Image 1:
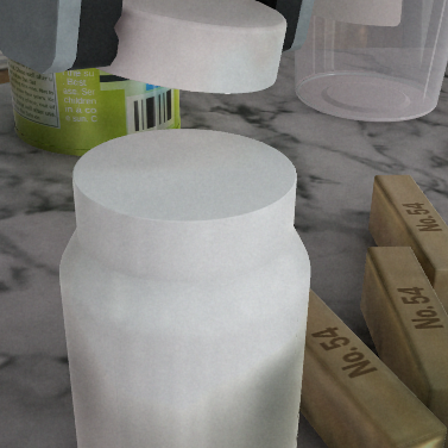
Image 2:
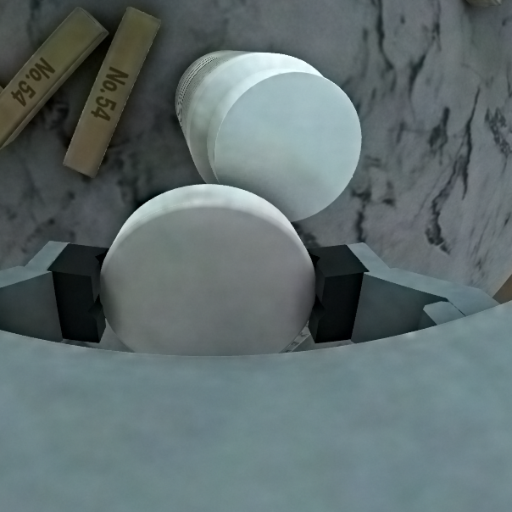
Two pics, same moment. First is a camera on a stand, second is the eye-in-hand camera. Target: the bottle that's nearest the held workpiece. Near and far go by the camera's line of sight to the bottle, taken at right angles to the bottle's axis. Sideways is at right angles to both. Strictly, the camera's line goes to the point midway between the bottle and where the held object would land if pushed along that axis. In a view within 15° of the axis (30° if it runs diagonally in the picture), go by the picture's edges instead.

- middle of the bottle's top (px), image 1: [186, 169]
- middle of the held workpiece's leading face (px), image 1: [169, 57]
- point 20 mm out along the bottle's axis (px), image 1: [185, 62]
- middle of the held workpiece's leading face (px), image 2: [207, 274]
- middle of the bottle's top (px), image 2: [293, 151]
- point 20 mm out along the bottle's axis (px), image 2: [326, 176]
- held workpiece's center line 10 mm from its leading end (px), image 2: [207, 296]
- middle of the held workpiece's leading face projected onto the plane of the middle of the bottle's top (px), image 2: [202, 253]
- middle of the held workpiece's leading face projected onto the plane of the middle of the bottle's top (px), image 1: [170, 102]
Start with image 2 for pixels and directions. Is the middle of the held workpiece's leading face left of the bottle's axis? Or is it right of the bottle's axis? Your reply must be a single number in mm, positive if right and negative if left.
-34.0
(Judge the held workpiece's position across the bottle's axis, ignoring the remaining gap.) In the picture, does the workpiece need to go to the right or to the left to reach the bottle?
It needs to go to the right.
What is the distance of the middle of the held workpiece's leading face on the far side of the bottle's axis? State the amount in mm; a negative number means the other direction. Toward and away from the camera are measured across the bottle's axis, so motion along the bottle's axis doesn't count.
12.1
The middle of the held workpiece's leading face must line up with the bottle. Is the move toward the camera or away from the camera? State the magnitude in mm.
toward, 12.1 mm
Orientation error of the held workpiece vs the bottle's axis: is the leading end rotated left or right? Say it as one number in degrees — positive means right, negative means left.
5
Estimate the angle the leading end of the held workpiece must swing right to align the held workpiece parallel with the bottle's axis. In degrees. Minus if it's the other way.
-5
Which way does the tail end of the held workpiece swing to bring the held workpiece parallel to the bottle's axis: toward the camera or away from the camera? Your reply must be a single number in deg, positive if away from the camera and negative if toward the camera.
8
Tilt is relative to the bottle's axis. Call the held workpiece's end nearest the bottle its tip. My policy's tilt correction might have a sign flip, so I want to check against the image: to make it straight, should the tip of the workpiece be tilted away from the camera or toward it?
The tip should be tilted toward the camera.
